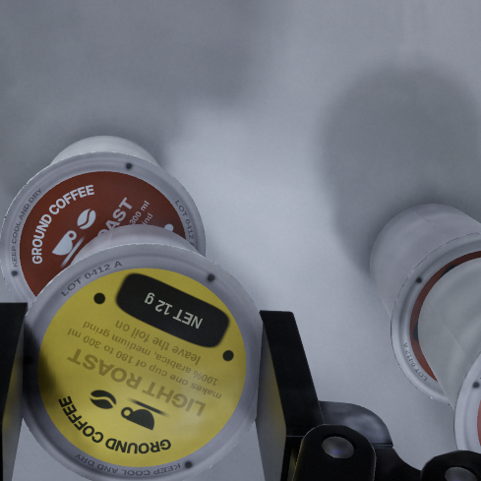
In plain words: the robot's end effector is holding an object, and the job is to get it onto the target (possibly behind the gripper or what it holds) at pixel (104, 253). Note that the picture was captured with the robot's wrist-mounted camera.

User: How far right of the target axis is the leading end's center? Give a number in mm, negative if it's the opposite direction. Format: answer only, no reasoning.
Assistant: 7.8

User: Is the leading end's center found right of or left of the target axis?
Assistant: right

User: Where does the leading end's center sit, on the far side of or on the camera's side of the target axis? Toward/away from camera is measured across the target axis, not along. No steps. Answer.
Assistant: far side

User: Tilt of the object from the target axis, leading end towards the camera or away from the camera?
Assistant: away

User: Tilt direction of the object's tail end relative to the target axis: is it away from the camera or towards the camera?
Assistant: towards
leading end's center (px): (137, 296)
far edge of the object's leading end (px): (140, 368)
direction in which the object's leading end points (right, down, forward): [-0.10, -0.13, 0.99]
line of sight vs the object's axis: 18°
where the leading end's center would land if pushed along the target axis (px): (137, 292)
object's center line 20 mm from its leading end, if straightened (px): (140, 333)
